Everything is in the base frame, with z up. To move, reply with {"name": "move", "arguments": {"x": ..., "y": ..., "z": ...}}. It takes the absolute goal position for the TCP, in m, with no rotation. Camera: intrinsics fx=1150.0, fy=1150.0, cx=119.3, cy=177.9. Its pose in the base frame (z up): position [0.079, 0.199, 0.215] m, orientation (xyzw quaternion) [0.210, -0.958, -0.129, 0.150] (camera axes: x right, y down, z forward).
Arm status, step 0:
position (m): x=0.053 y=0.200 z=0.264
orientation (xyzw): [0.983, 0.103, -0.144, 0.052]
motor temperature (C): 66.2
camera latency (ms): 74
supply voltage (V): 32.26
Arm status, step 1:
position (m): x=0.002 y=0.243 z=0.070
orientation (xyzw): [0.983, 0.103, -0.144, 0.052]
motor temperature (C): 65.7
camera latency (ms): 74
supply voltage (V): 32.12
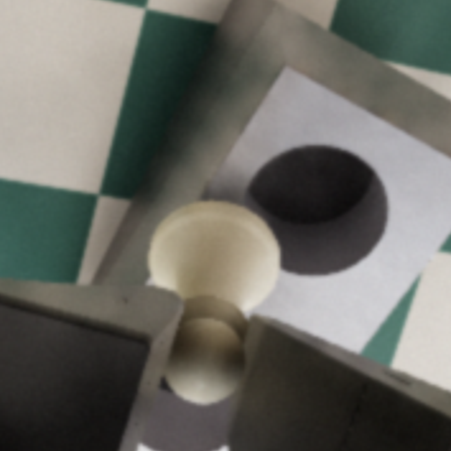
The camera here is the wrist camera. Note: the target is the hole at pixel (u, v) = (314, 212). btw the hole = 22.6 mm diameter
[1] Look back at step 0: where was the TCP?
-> x=0.053 y=0.200 z=0.264

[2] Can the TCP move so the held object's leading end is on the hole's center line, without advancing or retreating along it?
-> {"name": "move", "arguments": {"x": -0.008, "y": 0.230, "z": 0.076}}

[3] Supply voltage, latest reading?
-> 32.12 V
